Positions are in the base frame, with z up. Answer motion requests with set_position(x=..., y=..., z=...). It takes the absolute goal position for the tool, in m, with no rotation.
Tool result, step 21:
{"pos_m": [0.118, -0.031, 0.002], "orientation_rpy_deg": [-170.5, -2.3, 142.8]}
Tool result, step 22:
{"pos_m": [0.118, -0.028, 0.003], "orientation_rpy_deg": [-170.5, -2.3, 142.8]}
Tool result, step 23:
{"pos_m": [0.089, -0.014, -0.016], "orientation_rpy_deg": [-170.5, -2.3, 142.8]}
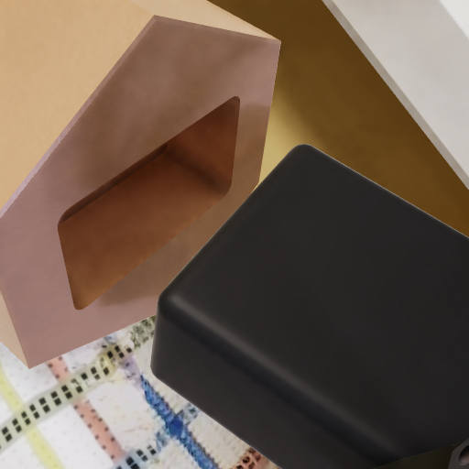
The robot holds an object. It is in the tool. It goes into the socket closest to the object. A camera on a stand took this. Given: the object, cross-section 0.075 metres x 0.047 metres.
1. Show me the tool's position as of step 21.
[0.118, -0.031, 0.002]
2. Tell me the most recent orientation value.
[-170.5, -2.3, 142.8]
